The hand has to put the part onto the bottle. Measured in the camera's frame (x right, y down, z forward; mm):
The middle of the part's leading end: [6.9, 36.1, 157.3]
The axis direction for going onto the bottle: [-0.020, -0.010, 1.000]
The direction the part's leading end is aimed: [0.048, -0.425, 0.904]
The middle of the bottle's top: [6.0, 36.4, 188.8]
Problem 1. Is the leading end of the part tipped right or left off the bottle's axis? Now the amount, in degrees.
right, 4°
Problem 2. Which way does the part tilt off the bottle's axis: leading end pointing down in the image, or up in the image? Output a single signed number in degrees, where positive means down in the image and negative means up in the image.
-25
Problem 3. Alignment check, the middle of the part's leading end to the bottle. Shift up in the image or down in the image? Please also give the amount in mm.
down, 1 mm
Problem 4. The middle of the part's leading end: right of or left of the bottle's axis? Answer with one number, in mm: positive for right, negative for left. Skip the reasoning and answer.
0
